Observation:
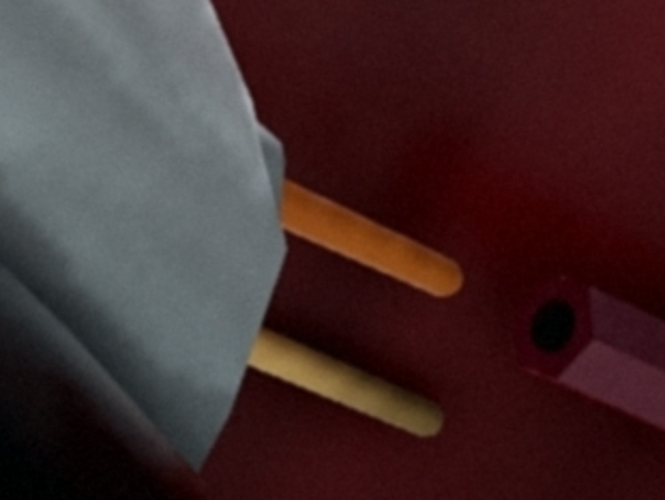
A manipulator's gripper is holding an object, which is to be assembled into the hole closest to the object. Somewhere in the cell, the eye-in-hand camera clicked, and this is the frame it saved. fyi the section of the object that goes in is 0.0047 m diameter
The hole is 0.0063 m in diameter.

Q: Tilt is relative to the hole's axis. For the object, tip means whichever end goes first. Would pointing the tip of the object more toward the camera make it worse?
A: No

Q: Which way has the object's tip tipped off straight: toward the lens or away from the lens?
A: Away from the lens, by 5°.

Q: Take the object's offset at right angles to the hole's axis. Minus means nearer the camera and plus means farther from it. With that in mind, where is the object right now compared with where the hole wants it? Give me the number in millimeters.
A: +7 mm

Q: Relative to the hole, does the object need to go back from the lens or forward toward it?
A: Forward toward the lens, 7 mm.
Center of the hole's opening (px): (552, 325)
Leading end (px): (451, 280)
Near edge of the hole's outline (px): (573, 334)
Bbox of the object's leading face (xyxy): [435, 262, 467, 299]
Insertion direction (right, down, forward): [0.78, 0.42, 0.47]
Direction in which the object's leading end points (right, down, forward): [0.73, 0.41, 0.55]
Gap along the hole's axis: 10 mm
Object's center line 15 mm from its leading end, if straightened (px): (357, 237)
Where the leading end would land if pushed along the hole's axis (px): (512, 308)
